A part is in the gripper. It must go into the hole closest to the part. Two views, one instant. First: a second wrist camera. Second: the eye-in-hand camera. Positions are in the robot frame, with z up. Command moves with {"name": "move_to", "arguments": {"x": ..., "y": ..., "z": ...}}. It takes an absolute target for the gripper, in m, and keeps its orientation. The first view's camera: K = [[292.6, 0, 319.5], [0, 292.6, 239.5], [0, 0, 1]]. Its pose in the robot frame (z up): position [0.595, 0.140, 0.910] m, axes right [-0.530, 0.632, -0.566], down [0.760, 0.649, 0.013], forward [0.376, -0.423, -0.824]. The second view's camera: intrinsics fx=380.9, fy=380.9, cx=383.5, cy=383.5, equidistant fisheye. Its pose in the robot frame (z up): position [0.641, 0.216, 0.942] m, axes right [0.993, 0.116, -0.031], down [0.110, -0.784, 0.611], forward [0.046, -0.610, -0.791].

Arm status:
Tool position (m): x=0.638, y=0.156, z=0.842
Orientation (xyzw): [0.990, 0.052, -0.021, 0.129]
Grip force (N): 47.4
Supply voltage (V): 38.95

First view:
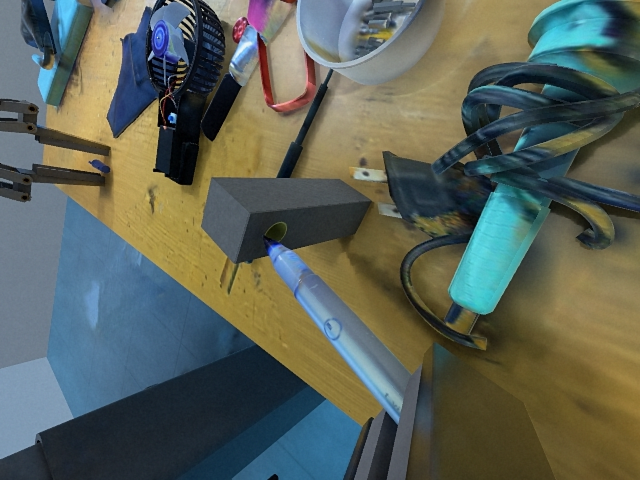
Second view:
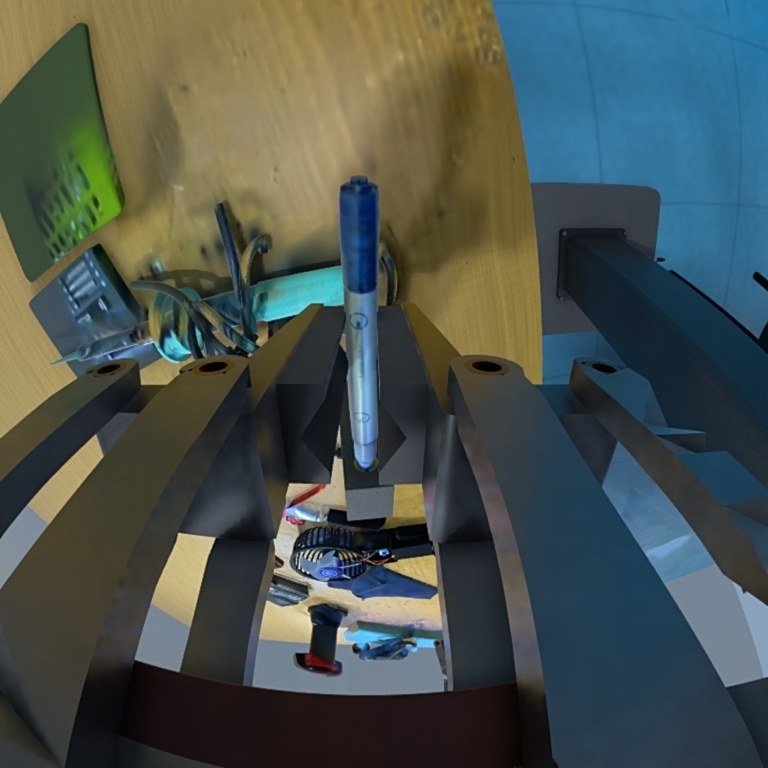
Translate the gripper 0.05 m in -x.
{"name": "move_to", "arguments": {"x": 0.588, "y": 0.156, "z": 0.842}}
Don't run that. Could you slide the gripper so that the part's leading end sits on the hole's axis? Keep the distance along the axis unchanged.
{"name": "move_to", "arguments": {"x": 0.637, "y": 0.156, "z": 0.835}}
